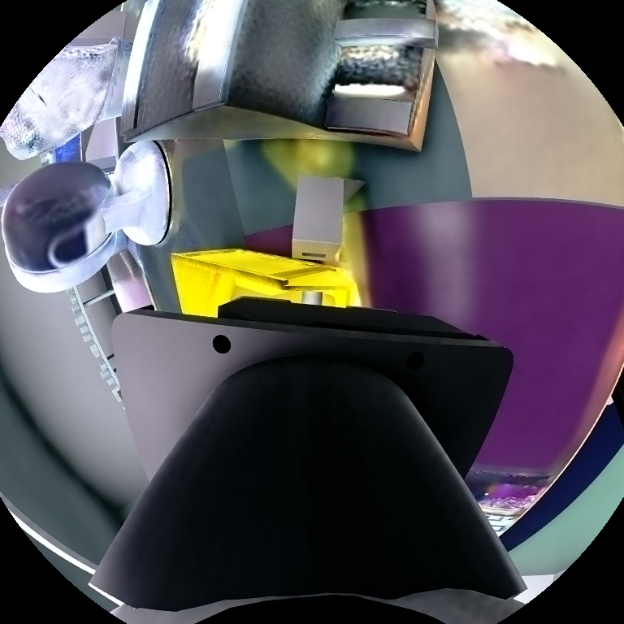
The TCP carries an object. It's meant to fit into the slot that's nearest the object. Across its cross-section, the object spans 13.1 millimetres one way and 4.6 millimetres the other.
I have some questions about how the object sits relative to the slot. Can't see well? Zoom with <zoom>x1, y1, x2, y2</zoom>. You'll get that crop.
<zoom>250, 220, 350, 320</zoom>
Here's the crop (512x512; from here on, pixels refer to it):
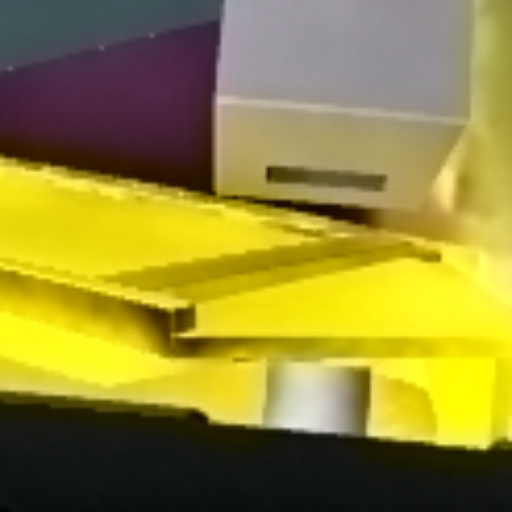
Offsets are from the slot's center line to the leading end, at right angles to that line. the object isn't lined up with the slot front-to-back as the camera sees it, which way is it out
back, away from the camera
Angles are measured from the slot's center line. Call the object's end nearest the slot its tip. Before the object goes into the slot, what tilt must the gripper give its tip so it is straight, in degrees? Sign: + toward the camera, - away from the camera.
+7.4°
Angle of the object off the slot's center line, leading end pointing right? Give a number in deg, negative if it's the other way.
1.3
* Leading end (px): (320, 369)
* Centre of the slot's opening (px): (327, 178)
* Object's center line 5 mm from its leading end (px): (316, 407)
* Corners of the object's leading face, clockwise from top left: (267, 359), (372, 368), (371, 378), (268, 370)
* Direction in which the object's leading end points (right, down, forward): [0.08, -0.97, 0.21]
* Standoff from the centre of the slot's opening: 23.5 mm
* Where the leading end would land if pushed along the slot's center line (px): (331, 188)
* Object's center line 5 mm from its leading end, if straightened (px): (317, 409)
